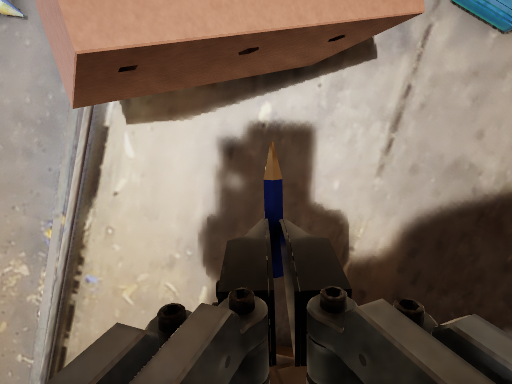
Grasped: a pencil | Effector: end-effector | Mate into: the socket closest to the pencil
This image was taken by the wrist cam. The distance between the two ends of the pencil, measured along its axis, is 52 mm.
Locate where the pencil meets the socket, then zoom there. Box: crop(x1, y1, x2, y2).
crop(110, 0, 390, 280)
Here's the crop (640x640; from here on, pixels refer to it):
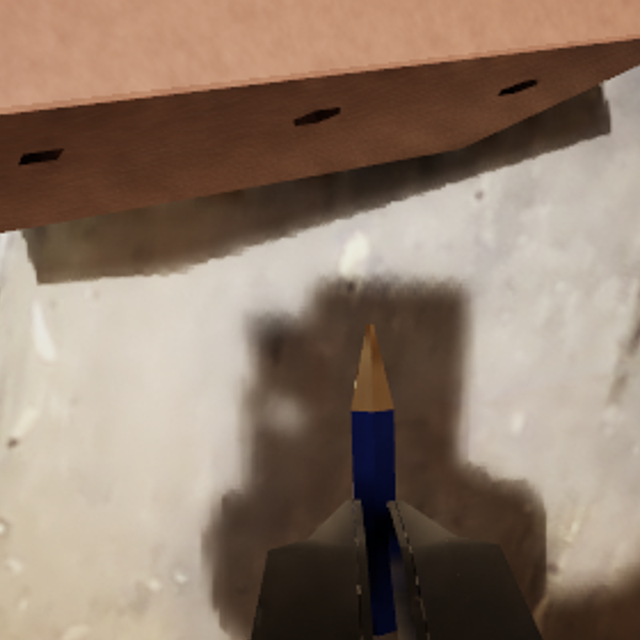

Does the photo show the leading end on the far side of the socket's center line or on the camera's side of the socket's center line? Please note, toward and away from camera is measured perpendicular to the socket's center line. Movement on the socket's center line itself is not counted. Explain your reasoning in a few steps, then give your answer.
Leading end at (370, 324), socket at (316, 116)
Gap along the axis ≈ 34.5 mm
Pushed straight in, it lands at (314, 103)
Its miss has a component of 13.9 px towards the camera
Scale that way ≈ 1.42 px/mm
Offset = 13.9 / 1.42 = 9.8 mm
Final answer: Camera's side

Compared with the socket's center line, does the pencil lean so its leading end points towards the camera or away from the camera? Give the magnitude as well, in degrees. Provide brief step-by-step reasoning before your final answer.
If it were straight, the pencil would be seen about 93° from end-on
It's seen about 94° from end-on
Its back end leans 94 - 93 = 1° away from the camera, so its leading end points towards the camera
Final answer: Towards, 1°

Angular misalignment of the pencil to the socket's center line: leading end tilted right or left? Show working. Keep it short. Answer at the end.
Leading end at (370, 324)
50 mm back along its center line: (376, 615)
If it were straight, that would be at (441, 610)
The difference has a component of 64.6 px left
At about 5.82 px/mm, that's 64.6 / 5.82 = 11.1 mm
Its back end leans asin(11.1 / 50) = 13° that way, so its leading end points right
Final answer: Right

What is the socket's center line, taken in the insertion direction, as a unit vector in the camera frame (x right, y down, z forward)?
[-0.25, -0.95, -0.17]

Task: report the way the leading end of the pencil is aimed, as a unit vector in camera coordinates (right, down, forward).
[-0.03, -0.98, -0.21]

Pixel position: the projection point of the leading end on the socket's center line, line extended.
(368, 322)
